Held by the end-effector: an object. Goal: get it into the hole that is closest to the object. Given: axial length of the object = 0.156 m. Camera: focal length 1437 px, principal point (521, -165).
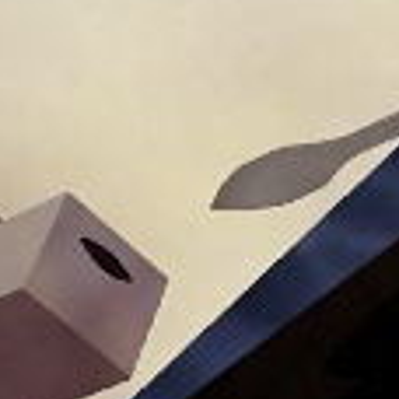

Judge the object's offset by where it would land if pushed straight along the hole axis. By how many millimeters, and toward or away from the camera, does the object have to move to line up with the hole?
9 mm toward the camera.
